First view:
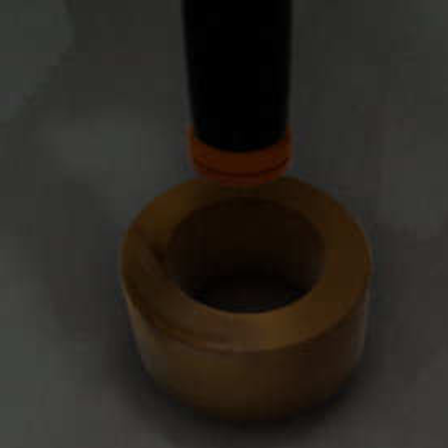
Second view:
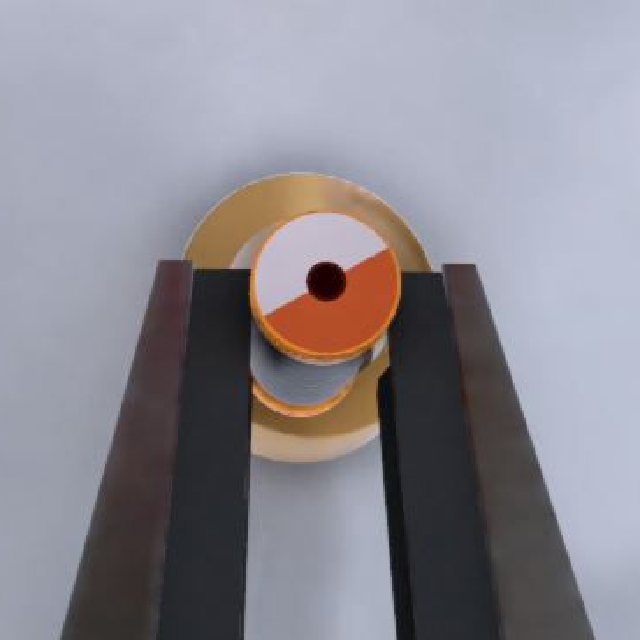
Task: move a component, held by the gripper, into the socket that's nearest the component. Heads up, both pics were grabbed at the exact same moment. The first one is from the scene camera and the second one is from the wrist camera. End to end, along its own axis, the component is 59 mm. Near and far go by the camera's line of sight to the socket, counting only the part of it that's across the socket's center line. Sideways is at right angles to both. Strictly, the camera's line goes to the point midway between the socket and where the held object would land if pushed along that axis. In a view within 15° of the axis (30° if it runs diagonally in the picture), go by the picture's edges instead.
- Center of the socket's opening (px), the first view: (246, 252)
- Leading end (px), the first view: (240, 159)
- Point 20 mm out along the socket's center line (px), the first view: (240, 161)
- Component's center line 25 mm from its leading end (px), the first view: (237, 18)
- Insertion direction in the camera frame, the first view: [-0.04, 0.63, 0.77]
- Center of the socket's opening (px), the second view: (309, 300)
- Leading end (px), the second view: (300, 359)
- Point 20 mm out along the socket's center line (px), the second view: (324, 262)
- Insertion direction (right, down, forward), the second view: [-0.16, 0.37, 0.92]
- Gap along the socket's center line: 10 mm
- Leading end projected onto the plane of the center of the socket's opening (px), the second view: (293, 375)
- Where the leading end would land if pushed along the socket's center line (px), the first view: (243, 203)
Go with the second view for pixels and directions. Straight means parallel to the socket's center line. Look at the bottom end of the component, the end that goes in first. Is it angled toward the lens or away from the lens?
away
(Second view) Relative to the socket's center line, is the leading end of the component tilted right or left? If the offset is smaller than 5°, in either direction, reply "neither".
neither
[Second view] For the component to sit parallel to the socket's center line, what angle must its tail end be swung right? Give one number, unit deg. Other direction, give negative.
1
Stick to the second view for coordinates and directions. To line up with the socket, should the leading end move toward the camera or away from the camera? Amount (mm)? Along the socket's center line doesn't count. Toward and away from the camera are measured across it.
Away, 12 mm
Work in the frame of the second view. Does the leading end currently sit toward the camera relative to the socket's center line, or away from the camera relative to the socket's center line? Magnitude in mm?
Toward, 12 mm
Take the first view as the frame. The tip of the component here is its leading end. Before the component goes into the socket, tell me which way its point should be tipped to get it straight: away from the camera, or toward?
Away
